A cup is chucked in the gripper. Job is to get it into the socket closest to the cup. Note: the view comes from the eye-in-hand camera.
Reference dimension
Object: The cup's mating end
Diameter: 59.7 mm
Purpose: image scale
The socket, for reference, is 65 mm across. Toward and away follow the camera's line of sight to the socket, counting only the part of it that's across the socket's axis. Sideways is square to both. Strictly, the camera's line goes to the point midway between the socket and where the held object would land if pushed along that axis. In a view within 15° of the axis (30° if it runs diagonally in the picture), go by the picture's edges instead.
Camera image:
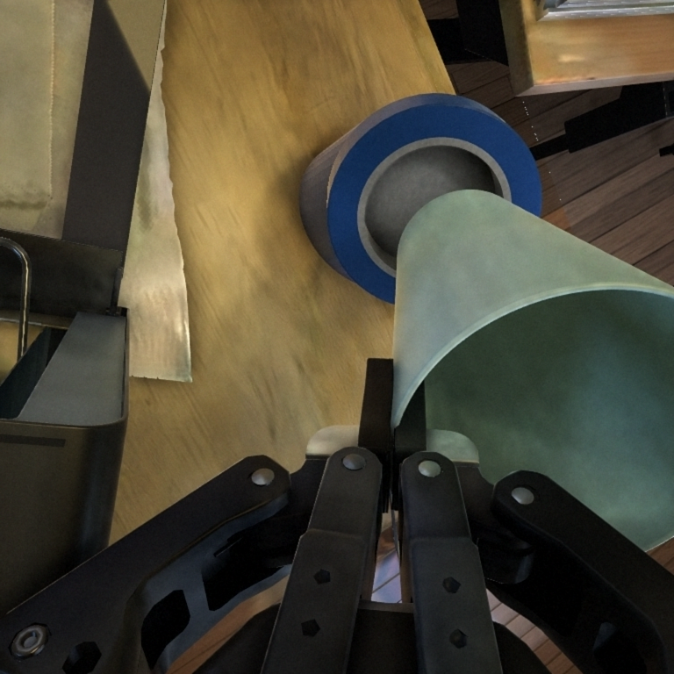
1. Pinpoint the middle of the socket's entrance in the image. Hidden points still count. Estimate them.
(434, 215)
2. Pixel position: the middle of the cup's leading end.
(461, 253)
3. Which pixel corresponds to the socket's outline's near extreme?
(405, 153)
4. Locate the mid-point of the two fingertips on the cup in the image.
(394, 386)
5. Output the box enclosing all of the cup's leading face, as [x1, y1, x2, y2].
[396, 188, 527, 311]
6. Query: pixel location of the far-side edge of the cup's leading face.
(485, 304)
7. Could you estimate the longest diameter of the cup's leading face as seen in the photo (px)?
135 px
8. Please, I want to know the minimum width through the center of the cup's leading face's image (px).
118 px
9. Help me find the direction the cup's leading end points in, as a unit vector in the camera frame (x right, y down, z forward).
[-0.02, -0.49, 0.87]
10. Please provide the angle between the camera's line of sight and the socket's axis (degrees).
23°
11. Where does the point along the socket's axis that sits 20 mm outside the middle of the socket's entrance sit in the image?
(441, 232)
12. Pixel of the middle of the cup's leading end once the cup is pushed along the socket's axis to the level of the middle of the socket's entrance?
(448, 225)
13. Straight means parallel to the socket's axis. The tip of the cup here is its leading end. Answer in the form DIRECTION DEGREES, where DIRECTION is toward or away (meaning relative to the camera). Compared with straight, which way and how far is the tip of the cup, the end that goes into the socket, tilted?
away 2
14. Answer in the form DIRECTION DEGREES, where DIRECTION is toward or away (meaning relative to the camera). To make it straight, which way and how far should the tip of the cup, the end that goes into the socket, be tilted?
toward 2
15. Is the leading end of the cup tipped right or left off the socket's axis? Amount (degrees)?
Left, 1°
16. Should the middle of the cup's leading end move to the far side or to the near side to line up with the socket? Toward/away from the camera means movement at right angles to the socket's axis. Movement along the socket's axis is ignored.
Near side
